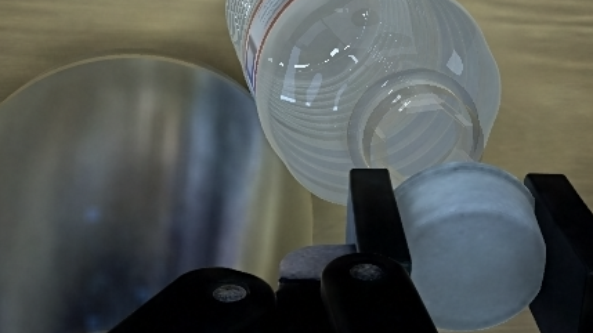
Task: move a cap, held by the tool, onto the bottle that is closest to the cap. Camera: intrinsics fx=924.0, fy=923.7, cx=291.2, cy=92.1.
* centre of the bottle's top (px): [427, 150]
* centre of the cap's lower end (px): [456, 229]
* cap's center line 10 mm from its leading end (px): [466, 265]
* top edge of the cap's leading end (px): [464, 160]
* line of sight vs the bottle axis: 25°
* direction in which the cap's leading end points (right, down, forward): [0.00, -0.47, 0.88]
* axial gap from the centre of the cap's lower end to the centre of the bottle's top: 36.6 mm
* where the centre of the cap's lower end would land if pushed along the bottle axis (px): [404, 161]
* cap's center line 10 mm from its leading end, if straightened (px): [475, 253]
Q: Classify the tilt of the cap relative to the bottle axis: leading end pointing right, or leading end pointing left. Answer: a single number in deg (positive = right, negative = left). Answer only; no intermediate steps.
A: 7
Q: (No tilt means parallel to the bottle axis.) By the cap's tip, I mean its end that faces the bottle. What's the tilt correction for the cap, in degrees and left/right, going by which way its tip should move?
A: 7° left
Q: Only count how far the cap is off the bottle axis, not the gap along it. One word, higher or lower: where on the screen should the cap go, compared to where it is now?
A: higher
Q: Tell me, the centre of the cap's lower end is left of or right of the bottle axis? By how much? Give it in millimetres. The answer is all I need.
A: 5.0 mm left
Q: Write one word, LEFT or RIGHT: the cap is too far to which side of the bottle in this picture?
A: LEFT
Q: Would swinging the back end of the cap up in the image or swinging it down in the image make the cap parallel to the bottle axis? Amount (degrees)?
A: 13° up
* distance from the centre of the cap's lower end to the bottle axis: 5.5 mm
